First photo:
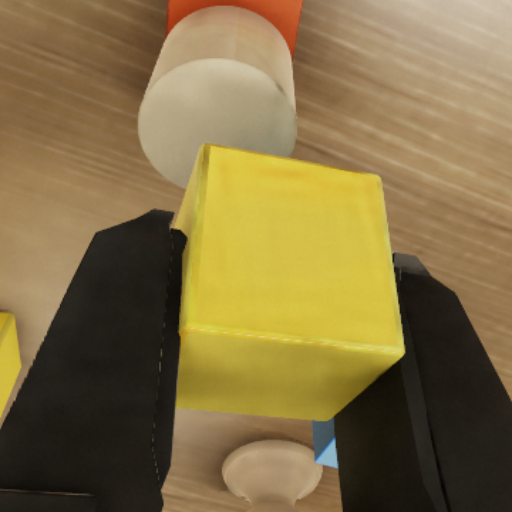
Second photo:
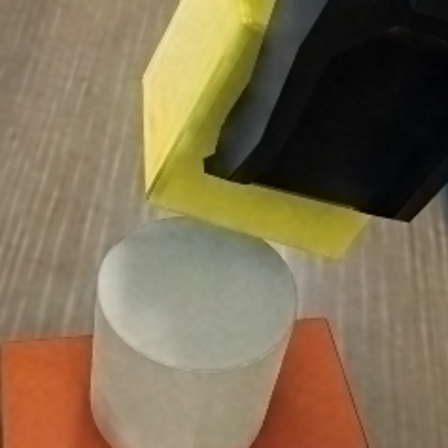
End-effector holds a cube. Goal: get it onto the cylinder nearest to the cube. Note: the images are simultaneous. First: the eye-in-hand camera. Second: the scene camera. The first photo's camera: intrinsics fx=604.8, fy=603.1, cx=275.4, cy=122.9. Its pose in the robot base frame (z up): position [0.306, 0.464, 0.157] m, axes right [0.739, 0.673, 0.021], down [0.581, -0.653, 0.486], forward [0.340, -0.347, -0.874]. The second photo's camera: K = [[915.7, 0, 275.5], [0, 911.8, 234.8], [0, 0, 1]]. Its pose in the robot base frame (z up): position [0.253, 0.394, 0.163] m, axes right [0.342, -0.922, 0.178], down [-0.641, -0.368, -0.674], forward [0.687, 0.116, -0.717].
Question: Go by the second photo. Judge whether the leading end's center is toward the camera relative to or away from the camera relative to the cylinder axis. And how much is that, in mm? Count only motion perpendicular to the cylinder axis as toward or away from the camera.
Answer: Away, 11.5 mm
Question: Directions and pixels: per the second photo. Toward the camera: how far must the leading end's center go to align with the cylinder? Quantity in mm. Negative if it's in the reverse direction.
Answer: 11.5
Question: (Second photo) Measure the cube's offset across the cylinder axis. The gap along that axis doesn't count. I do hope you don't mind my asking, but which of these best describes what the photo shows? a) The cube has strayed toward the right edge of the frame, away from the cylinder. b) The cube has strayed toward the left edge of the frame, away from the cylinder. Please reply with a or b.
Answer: a
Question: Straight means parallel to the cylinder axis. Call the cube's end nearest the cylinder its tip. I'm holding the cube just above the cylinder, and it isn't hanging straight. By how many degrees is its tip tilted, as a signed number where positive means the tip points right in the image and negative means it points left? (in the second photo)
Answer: -16.7°
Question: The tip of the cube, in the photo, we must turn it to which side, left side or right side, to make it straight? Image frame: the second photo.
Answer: right
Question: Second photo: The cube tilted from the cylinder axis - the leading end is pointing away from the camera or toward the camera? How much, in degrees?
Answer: Toward, 7.9°
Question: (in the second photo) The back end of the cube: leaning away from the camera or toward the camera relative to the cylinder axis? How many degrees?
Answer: Away, 7.9°
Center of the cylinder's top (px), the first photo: x=217, y=132
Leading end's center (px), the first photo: x=269, y=208
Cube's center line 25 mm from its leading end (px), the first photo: x=268, y=353
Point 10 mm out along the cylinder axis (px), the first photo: x=214, y=161
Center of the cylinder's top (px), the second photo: x=199, y=286
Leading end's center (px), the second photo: x=236, y=167
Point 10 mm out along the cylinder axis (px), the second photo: x=208, y=241
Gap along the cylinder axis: 14.3 mm
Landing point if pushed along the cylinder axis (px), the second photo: x=222, y=233
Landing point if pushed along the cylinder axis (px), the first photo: x=268, y=163
